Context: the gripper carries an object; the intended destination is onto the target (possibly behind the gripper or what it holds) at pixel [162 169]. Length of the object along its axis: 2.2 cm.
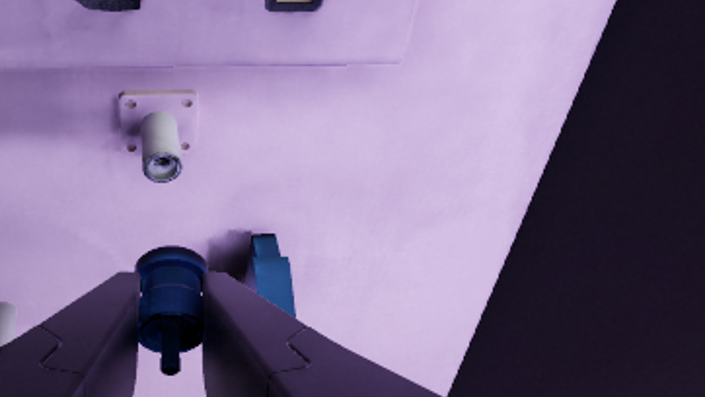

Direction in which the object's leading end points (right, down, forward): [-0.04, -0.66, 0.75]
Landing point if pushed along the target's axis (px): (163, 180)
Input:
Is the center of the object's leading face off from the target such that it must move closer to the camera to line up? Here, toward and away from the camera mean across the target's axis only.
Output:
Yes
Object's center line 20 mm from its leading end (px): (170, 361)
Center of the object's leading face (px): (171, 267)
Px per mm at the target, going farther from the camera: 3.6
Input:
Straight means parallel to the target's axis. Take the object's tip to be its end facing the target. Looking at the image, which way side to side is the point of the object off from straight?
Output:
Right
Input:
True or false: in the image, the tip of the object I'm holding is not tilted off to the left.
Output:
True
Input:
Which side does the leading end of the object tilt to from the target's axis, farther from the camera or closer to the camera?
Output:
Closer
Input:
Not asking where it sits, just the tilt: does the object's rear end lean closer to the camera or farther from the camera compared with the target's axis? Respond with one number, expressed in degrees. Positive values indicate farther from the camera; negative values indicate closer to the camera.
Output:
3
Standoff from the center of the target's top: 24.8 mm
